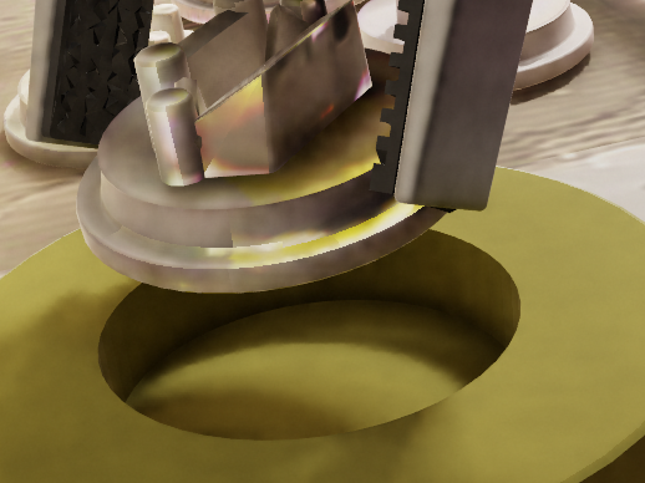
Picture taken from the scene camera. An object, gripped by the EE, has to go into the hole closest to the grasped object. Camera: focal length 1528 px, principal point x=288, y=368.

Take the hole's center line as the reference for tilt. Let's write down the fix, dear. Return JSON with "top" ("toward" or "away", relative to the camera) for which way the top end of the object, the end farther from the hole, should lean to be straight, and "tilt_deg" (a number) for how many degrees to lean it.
{"top": "away", "tilt_deg": 3.8}

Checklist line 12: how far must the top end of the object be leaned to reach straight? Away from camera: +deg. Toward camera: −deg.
3.8°

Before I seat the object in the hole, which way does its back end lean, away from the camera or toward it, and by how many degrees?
Toward the camera, by 3.8 degrees.

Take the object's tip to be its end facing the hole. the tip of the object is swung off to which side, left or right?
right

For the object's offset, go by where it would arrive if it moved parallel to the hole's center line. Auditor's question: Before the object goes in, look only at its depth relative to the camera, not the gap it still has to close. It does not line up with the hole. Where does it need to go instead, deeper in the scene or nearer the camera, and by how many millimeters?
Nearer the camera, 12 mm

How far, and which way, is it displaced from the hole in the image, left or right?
2 mm left
